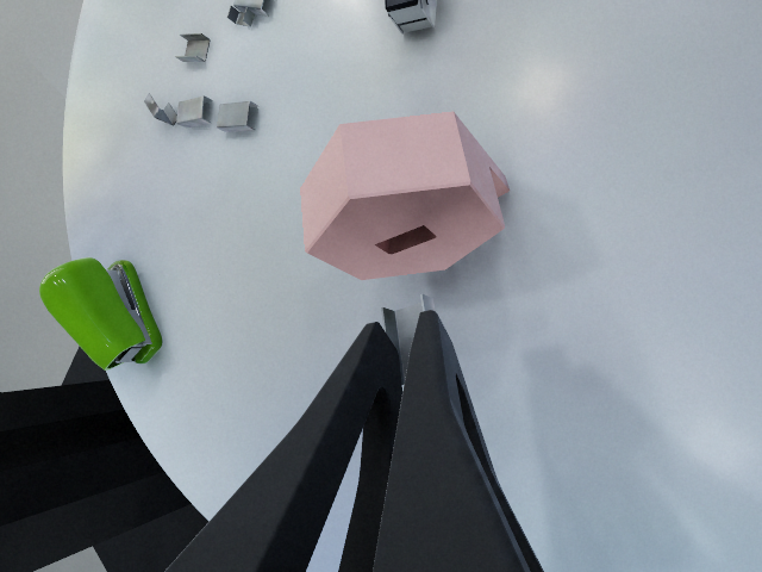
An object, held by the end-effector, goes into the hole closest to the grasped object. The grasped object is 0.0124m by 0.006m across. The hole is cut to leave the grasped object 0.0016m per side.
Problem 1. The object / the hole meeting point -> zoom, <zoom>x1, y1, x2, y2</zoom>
<zoom>310, 170, 510, 370</zoom>
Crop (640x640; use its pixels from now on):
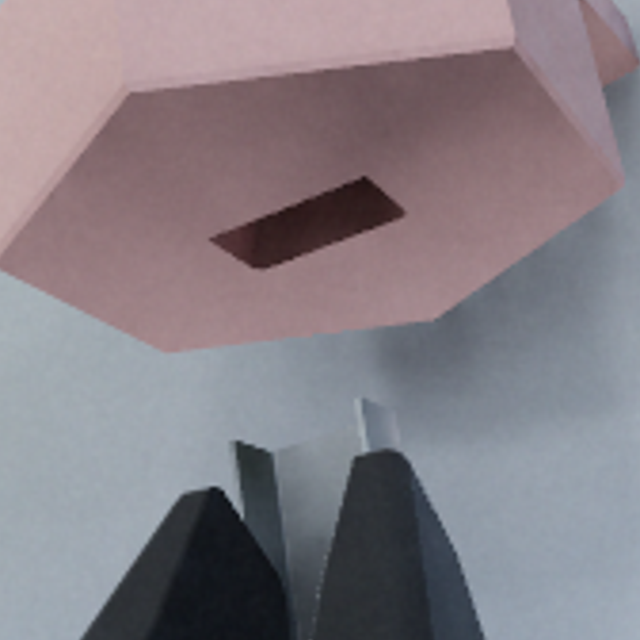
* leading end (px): (313, 427)
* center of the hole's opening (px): (309, 226)
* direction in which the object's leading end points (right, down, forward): [-0.12, -0.93, 0.35]
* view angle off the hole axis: 63°
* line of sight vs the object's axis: 72°
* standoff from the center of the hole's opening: 20.2 mm
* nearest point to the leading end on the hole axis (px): (345, 442)
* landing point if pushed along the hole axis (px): (277, 203)

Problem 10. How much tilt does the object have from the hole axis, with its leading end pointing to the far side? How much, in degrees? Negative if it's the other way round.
-1

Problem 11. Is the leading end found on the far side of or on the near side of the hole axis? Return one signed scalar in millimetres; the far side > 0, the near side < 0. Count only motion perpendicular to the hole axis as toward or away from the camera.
-5.2
